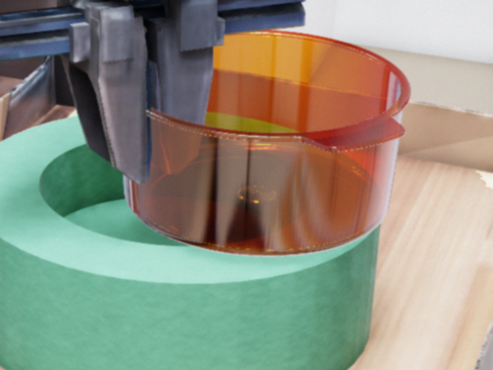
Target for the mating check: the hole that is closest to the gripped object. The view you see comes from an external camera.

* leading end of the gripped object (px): (256, 200)
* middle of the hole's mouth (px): (175, 186)
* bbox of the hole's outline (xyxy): [39, 133, 309, 246]
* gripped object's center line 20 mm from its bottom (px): (259, 138)
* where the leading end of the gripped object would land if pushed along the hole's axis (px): (255, 207)
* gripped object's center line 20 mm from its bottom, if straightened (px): (260, 138)

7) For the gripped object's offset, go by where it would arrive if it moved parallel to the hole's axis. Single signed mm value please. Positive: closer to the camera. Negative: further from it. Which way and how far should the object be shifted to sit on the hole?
-12

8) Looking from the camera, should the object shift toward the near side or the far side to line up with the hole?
Far side

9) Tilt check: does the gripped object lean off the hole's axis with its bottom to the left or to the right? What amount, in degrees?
0.7 degrees right
